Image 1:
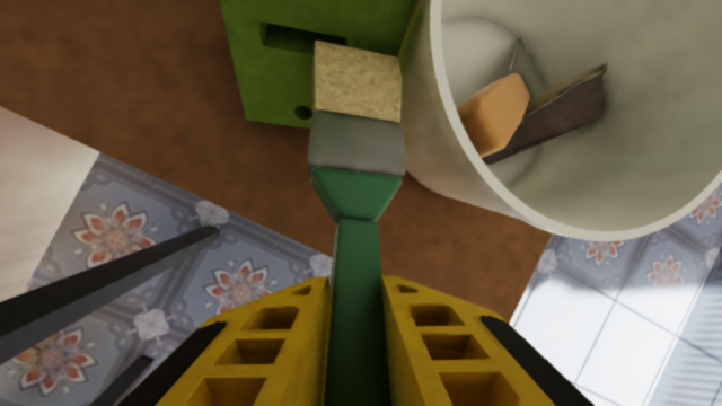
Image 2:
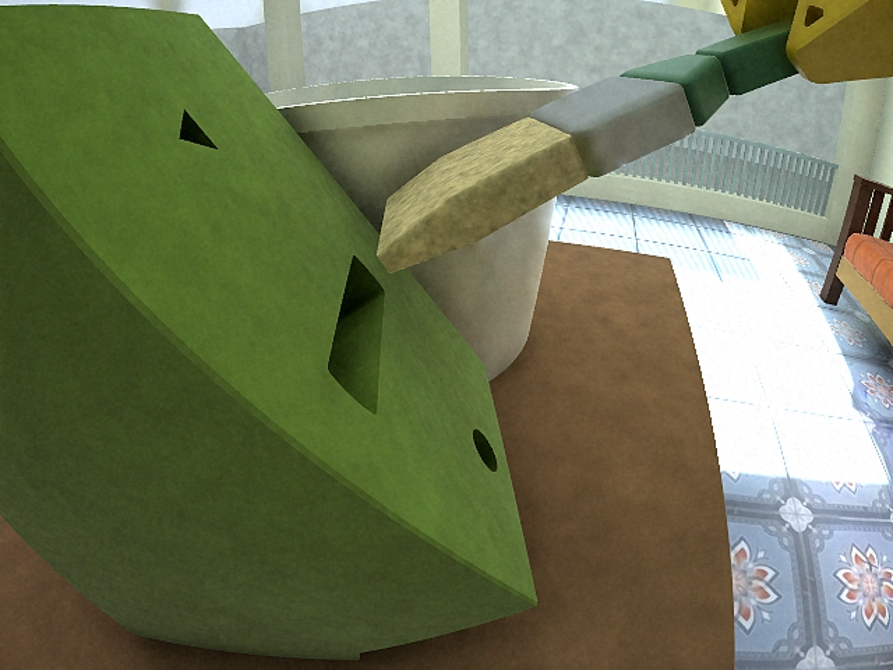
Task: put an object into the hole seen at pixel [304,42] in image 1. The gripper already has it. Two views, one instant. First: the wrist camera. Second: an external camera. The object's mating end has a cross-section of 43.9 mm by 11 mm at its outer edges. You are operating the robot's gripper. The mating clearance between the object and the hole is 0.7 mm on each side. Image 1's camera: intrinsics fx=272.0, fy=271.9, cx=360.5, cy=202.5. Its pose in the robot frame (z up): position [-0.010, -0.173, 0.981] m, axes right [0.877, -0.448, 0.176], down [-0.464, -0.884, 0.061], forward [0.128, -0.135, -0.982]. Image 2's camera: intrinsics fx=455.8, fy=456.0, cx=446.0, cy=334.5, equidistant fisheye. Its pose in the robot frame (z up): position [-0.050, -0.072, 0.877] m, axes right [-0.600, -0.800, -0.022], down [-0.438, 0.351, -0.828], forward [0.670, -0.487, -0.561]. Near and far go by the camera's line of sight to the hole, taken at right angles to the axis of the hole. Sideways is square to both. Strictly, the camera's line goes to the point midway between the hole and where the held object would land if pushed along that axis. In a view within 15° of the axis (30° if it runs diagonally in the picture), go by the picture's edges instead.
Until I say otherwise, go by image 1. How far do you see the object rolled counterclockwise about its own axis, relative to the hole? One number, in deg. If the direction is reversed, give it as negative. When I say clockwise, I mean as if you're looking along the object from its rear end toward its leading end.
-2
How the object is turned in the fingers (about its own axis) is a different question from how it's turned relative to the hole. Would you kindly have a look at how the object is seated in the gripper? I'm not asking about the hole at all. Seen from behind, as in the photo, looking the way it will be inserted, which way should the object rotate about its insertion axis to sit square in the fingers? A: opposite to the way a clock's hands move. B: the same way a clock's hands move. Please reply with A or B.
A
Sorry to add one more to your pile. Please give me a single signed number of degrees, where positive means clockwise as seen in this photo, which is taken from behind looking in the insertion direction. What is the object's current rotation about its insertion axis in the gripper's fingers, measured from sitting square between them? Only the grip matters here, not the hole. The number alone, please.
12
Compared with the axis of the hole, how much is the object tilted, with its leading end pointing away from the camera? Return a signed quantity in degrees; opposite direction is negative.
-5
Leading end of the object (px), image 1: (357,53)
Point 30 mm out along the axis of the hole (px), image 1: (299,78)
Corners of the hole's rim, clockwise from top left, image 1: (258,21), (348,38), (345,60), (261,45)
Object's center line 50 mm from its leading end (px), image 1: (356,130)
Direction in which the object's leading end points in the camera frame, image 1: [0.00, -0.91, 0.41]
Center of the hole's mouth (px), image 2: (362,321)
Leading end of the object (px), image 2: (387,230)
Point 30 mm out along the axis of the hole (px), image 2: (489,240)
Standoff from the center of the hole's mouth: 9 mm
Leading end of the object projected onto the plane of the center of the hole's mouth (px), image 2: (359,249)
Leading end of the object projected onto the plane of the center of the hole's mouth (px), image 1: (357,43)
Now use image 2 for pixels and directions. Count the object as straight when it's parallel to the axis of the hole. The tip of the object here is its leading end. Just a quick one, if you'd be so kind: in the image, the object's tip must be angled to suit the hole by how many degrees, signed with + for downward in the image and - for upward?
+5°
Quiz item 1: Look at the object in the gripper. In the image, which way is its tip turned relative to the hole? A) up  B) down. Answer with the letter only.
A
